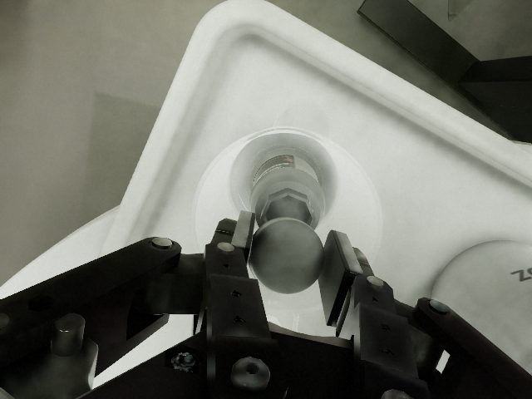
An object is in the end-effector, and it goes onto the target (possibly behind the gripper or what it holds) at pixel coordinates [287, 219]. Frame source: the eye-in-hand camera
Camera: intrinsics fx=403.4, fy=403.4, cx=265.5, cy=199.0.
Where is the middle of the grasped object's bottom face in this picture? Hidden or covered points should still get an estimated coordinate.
(285, 255)
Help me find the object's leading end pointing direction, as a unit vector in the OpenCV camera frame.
[-0.06, 0.07, 1.00]
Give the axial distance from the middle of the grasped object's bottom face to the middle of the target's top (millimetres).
21.7 mm
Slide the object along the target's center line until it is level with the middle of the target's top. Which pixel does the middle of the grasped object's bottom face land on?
(284, 236)
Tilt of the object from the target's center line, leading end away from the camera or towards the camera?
away
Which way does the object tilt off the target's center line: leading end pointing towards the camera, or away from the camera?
away
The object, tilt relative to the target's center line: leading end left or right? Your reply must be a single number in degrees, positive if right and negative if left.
-6
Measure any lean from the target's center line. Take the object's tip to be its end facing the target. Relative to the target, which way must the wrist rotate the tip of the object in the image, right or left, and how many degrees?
Right, 6 degrees
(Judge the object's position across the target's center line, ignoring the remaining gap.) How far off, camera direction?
8.2 mm too far from the camera.
